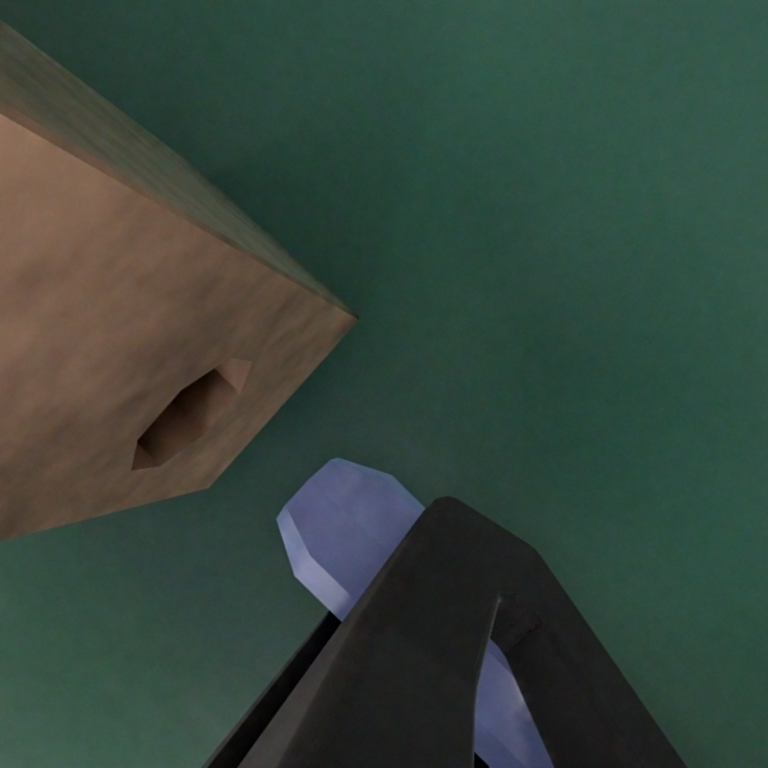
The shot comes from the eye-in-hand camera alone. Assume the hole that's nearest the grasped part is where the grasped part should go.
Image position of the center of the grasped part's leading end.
(307, 487)
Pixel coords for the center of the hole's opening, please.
(193, 414)
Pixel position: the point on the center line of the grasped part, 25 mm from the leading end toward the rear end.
(466, 643)
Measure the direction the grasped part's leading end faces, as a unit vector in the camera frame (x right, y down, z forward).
[-0.72, -0.68, 0.13]
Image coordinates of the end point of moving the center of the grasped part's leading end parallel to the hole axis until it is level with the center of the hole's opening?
(216, 398)
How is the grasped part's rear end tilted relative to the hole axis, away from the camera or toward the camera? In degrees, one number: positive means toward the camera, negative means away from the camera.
-1
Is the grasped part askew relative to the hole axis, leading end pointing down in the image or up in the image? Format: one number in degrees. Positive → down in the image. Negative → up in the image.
0
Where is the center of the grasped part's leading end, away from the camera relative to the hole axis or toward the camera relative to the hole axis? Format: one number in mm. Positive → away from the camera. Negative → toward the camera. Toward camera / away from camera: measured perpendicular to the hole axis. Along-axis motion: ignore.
2
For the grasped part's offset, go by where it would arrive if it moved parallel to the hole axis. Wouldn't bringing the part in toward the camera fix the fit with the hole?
Yes
